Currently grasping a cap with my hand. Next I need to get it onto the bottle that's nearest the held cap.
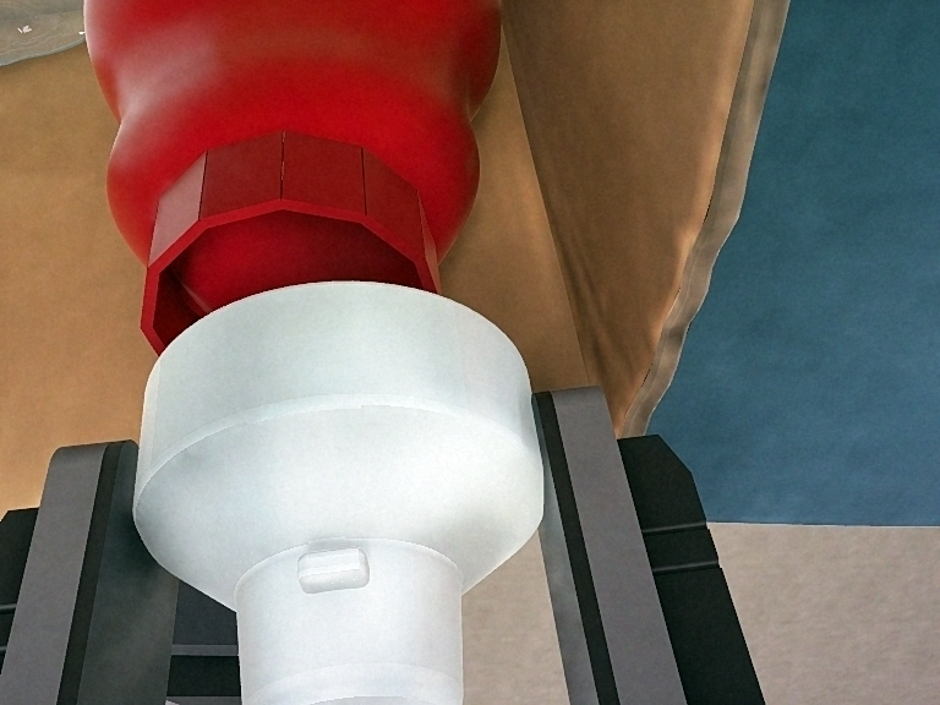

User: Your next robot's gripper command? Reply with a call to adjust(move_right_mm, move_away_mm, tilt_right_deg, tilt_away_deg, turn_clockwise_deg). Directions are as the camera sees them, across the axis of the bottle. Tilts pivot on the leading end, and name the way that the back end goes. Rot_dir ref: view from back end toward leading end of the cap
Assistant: adjust(-5.3, 0.3, -1, -7, 0)

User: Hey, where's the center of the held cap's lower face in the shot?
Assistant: (342, 405)

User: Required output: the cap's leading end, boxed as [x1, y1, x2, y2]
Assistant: [144, 278, 528, 502]

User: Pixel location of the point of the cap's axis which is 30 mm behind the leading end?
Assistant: (353, 671)

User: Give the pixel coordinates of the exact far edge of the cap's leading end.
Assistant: (339, 502)

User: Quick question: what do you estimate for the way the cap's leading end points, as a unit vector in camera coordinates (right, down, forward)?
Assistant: [-0.11, -0.78, 0.61]

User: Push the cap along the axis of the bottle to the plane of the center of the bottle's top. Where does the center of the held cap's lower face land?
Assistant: (339, 319)

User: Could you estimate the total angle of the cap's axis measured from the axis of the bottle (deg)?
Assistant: 7 degrees
